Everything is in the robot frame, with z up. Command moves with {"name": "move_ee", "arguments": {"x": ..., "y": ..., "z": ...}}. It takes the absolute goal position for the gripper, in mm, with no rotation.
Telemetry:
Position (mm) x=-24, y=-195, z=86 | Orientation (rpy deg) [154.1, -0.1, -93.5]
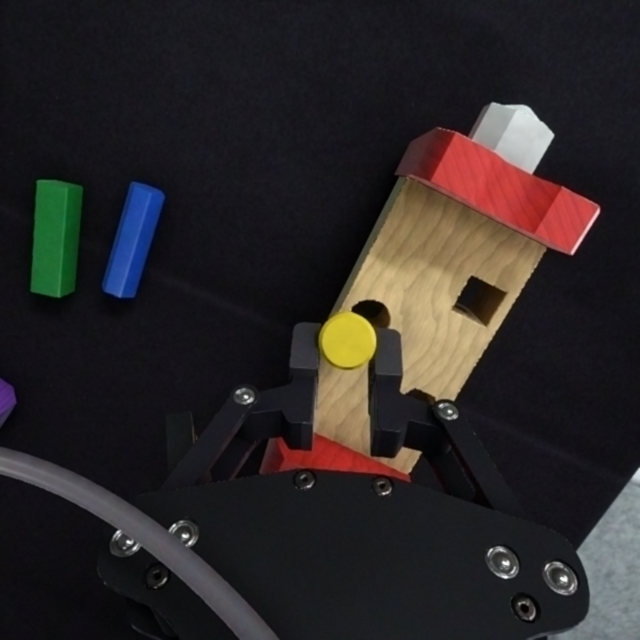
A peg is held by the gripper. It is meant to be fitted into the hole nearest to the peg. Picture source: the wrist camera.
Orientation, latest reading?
[154.1, -0.1, -93.5]
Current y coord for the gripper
-195
